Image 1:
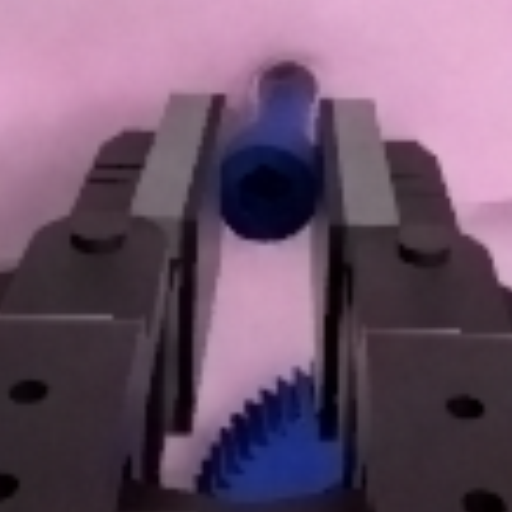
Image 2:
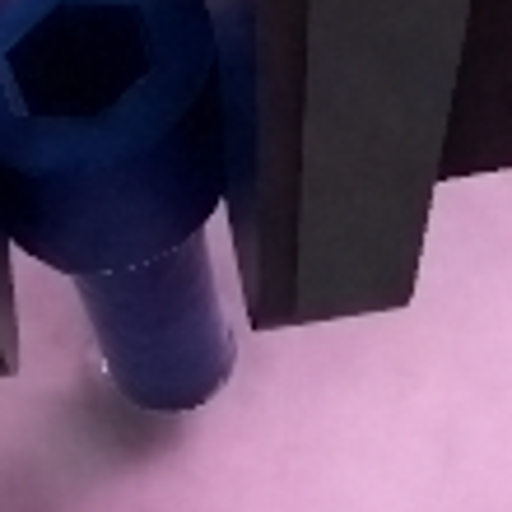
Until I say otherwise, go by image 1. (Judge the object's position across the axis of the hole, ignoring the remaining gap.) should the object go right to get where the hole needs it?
yes
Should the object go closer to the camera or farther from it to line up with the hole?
Closer
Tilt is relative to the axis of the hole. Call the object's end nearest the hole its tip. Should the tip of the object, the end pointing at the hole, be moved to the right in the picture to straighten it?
No
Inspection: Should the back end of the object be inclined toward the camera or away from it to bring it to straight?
The back end should be inclined 8° away from the camera.
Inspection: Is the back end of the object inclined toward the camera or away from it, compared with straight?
The back end is inclined 8° toward the camera.
